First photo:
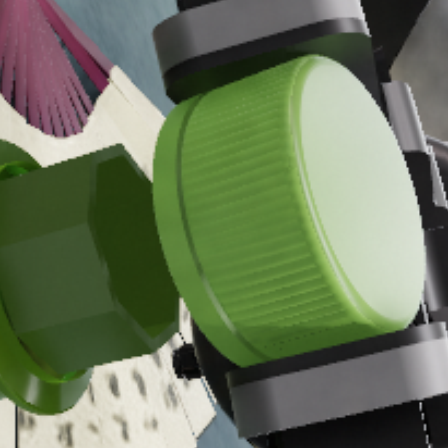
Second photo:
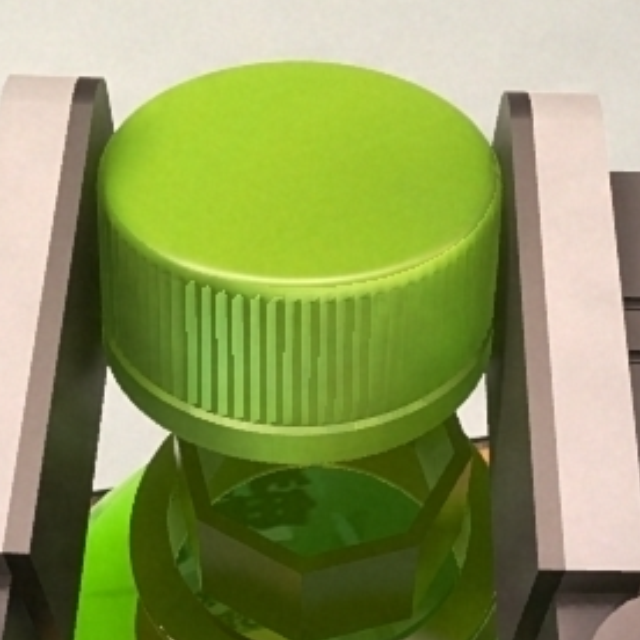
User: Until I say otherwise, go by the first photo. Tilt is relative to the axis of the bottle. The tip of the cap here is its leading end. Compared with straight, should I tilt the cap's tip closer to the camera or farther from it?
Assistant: Closer to the camera.
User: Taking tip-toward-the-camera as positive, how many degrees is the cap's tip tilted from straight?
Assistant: -12 degrees
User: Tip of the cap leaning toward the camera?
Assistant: No
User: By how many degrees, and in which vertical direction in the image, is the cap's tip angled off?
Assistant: 2° down
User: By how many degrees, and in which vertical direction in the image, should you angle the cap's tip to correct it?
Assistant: 2° up
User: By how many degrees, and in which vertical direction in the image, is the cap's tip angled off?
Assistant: 2° down
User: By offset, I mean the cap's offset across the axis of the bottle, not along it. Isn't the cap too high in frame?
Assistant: No
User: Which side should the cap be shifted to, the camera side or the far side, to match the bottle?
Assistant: The far side, 2.7 mm.
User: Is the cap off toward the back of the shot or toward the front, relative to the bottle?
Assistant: Toward the front
